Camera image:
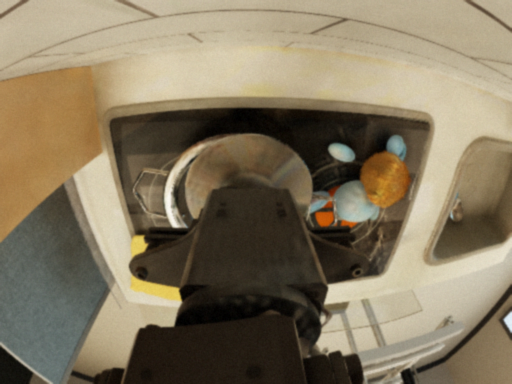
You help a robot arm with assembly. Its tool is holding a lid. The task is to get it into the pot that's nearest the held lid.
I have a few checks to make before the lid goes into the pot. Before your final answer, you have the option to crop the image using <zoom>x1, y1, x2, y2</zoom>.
<zoom>120, 40, 400, 320</zoom>
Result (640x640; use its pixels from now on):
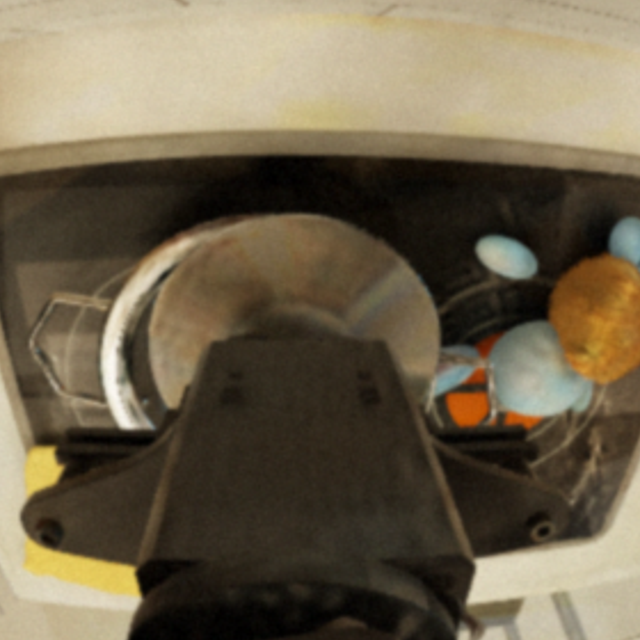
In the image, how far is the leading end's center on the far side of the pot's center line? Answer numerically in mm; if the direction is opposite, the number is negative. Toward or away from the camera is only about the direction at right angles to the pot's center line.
-11.8
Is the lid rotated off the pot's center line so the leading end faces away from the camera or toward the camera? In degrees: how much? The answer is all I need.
toward, 1 degree
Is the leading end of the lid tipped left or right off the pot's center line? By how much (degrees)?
0 degrees
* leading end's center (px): (293, 357)
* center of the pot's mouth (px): (265, 385)
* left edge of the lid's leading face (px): (147, 353)
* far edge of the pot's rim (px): (264, 494)
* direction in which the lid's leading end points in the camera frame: [-0.03, -0.49, 0.87]
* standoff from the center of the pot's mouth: 3.4 mm
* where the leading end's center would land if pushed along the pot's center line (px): (293, 351)
